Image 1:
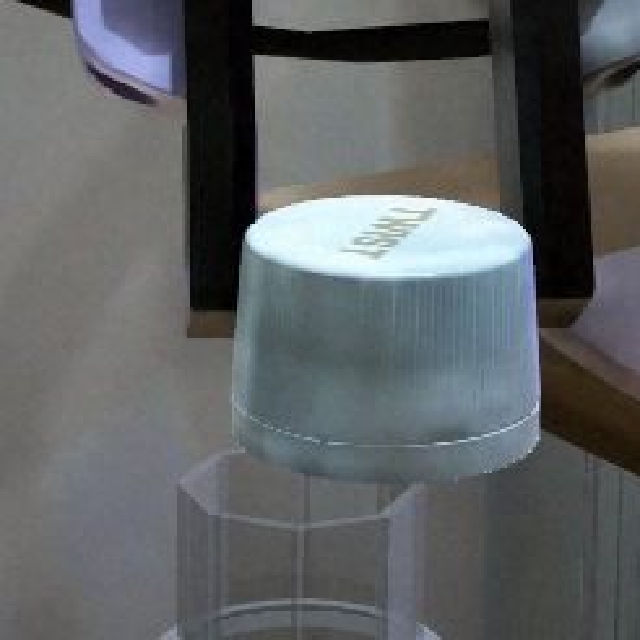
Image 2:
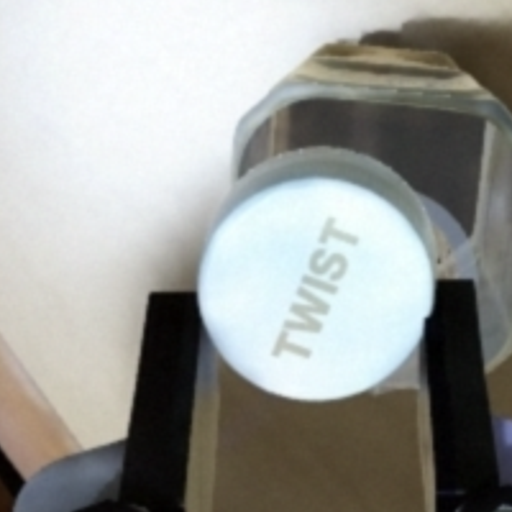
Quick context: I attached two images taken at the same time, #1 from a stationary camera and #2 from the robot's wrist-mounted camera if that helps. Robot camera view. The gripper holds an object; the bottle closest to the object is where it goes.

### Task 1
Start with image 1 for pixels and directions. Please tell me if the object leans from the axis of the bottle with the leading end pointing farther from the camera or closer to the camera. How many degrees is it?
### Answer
closer, 0.1°
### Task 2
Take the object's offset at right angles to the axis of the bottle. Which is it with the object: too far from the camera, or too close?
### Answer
Too close to the camera, 10.0 mm.
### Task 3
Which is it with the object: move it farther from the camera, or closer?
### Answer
Move it farther from the camera, 10.0 mm.
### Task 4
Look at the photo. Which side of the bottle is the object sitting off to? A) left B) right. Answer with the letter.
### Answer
B
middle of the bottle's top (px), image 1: [302, 483]
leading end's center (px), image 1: [385, 429]
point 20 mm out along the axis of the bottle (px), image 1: [304, 307]
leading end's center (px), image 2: [322, 257]
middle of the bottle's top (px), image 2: [380, 310]
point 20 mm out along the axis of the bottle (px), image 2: [381, 347]
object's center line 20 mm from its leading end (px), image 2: [315, 290]
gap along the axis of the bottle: 9.9 mm
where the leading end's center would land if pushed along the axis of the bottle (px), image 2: [324, 243]
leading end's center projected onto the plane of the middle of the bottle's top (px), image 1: [383, 518]
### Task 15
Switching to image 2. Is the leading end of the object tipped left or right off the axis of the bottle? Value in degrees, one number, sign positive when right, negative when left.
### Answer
0.4
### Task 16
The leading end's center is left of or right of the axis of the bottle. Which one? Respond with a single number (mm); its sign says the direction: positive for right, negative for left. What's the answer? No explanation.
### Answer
-8.1
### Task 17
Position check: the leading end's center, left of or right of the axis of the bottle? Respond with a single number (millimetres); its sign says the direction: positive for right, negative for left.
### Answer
-8.1
